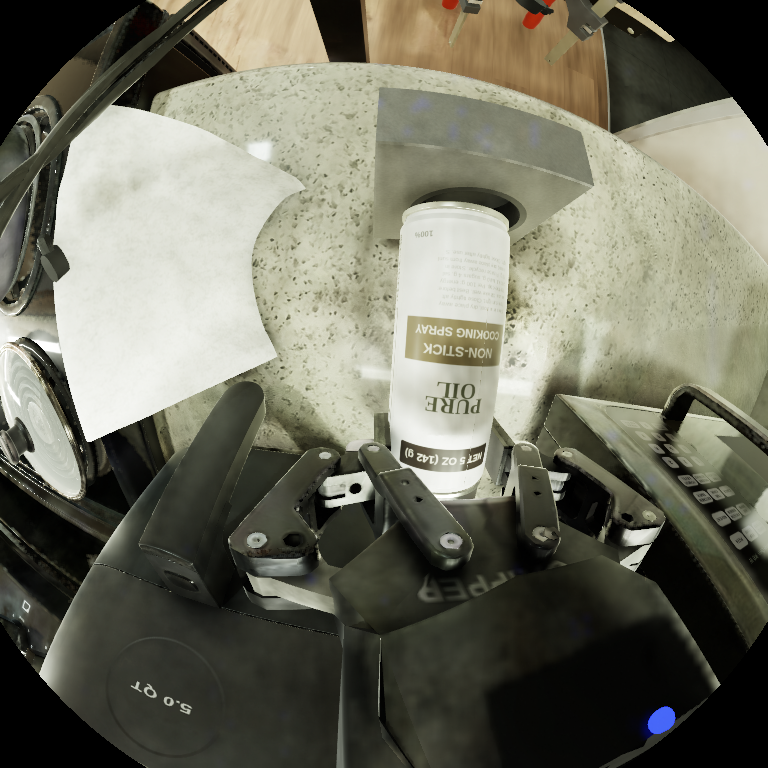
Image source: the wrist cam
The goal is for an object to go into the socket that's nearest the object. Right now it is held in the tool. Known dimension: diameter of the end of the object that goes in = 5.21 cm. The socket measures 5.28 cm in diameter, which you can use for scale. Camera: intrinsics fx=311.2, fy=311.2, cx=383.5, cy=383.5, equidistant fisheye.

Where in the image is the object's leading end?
[455, 220]
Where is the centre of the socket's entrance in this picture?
[467, 216]
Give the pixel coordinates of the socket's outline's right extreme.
[519, 218]
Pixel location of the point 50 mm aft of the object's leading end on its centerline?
[449, 321]
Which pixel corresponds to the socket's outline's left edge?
[415, 216]
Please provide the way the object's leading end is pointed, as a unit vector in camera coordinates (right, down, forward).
[0.06, -0.97, -0.22]
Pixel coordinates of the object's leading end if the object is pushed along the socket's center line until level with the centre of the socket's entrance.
[455, 210]
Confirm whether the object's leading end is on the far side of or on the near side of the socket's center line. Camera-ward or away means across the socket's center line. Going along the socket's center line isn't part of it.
near side
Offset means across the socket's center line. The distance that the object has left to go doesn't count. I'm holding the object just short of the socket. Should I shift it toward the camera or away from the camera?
I should shift it away from the camera.
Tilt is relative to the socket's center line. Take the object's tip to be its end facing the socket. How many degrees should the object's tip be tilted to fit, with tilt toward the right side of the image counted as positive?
-3°
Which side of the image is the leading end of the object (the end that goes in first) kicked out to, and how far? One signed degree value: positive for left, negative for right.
-3°
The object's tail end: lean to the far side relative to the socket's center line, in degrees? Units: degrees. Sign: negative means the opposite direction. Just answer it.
6
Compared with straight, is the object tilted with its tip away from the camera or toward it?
It's tilted with its tip toward the camera.
